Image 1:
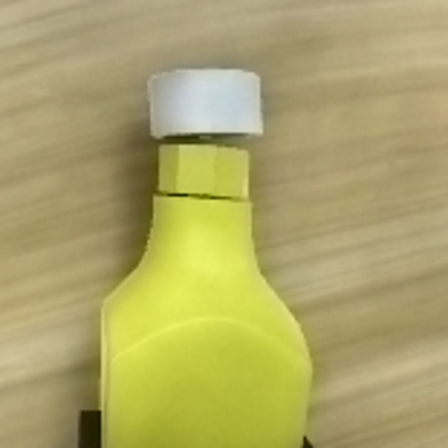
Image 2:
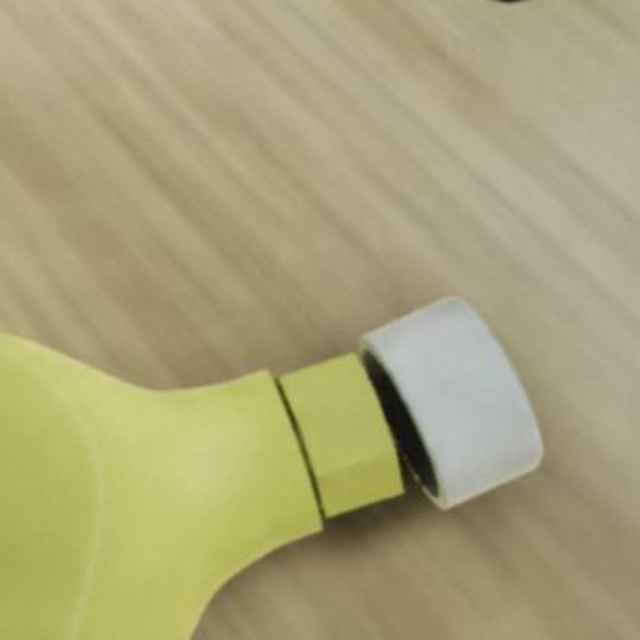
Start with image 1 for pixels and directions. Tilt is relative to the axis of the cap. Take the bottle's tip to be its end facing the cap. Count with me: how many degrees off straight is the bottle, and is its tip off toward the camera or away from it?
4.0 degrees, away from the camera.
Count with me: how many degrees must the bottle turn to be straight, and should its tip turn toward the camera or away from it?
4.0 degrees, toward the camera.
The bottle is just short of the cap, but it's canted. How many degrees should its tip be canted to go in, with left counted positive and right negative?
+4.9°
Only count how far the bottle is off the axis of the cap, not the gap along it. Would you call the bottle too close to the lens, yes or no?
Yes
